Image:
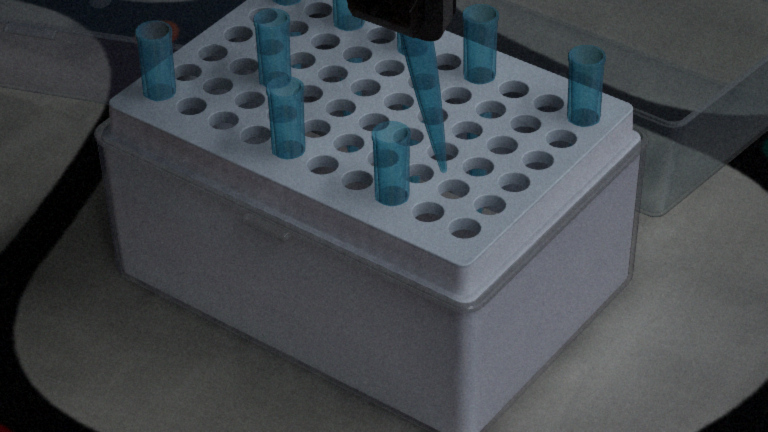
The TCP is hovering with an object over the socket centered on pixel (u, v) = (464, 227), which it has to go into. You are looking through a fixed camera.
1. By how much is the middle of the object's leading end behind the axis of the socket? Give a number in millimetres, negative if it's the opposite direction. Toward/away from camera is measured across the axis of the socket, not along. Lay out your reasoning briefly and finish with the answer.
Bottom at [443, 170], socket at [464, 227]
Gap along the axis ≈ 15.1 mm
Pushed straight in, it lands at [443, 220]
Its miss has a component of 7.1 px away from the viewer
Scale that way ≈ 2.71 px/mm
Offset = 7.1 / 2.71 = 2.6 mm
Answer: 2.6
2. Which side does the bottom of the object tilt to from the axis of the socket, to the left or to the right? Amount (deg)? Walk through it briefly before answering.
Bottom at [443, 170]
30 mm back along its center line: [426, 84]
If it were straight, that would be at [444, 64]
The difference has a component of 17.4 px to the left
At about 4.5 px/mm, that's 17.4 / 4.5 = 3.9 mm
Its back end leans asin(3.9 / 30) = 7° that way, so its bottom points to the right
Answer: right, 7 degrees
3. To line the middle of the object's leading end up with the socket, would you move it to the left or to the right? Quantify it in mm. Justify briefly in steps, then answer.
Bottom at [443, 170], socket at [464, 227]
Gap along the axis ≈ 15.1 mm
Pushed straight in, it lands at [443, 220]
Its miss has a component of 20.8 px to the left
Scale that way ≈ 4.24 px/mm
Offset = 20.8 / 4.24 = 4.9 mm
Answer: right, 4.9 mm
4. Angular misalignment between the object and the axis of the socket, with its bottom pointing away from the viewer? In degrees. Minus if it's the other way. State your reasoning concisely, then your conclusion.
Bottom at [443, 170]
30 mm back along its center line: [426, 84]
If it were straight, that would be at [444, 64]
The difference has a component of 16.5 px toward the viewer
At about 2.63 px/mm, that's 16.5 / 2.63 = 6.3 mm
Its back end leans asin(6.3 / 30) = 12° that way, so its bottom points away from the viewer
Answer: 12
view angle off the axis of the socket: 50 degrees
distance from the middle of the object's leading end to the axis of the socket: 5.6 mm
